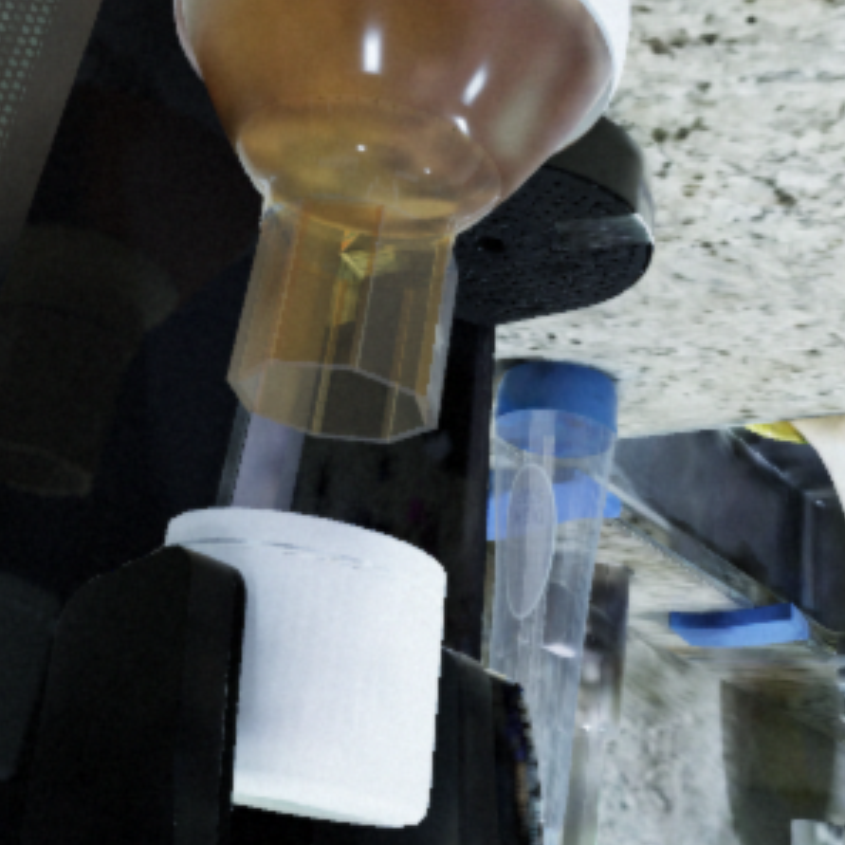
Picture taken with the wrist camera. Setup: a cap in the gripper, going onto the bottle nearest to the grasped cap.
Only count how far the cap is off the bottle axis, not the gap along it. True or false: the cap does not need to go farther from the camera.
False

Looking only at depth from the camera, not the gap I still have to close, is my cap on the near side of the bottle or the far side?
It's on the near side.

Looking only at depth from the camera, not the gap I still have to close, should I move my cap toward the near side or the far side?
Toward the far side.
